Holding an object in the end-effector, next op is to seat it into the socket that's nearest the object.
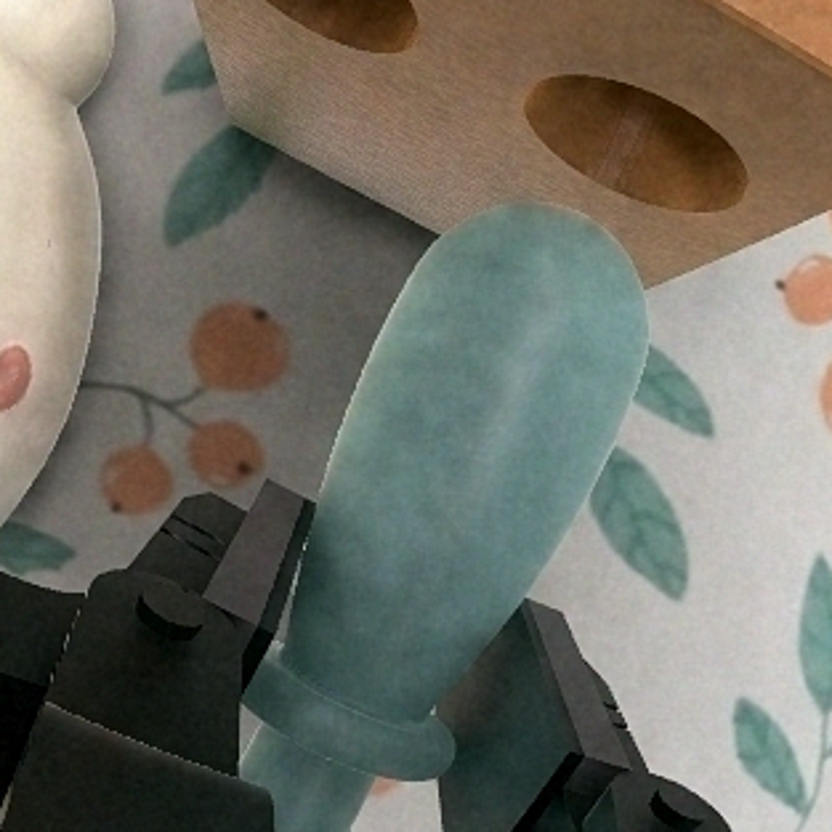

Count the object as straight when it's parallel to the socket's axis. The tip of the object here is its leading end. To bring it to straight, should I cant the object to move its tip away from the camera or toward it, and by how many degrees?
Tip toward the camera, 4°
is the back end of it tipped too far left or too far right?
right
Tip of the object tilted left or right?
Left
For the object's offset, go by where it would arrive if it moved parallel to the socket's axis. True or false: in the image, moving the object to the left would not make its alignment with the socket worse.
False
